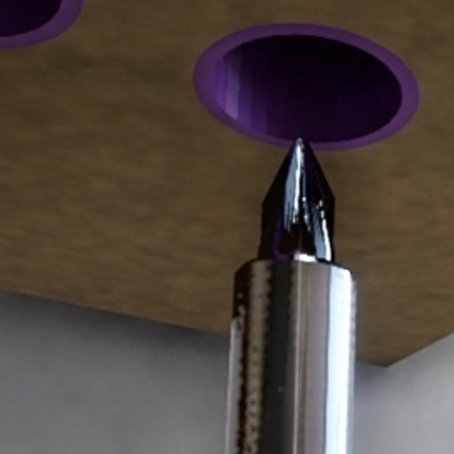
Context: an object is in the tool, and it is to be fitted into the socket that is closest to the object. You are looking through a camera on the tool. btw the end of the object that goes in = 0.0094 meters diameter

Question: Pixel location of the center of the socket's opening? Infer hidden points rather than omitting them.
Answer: x=307, y=93
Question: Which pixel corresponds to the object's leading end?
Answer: x=300, y=141
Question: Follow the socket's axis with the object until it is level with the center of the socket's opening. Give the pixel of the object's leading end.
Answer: x=301, y=110
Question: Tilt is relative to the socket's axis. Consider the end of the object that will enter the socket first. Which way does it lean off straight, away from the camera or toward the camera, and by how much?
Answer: Toward the camera, 4°
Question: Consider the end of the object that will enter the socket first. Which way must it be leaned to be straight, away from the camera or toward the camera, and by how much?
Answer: Away from the camera, 4°
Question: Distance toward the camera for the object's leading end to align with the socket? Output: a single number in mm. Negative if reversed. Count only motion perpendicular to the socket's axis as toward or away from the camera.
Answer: 2.4
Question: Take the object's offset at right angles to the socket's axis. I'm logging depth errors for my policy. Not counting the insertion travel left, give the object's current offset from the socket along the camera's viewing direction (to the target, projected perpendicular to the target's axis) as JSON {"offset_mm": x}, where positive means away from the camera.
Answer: {"offset_mm": 2.4}
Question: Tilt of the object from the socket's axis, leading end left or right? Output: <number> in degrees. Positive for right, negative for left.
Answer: -1
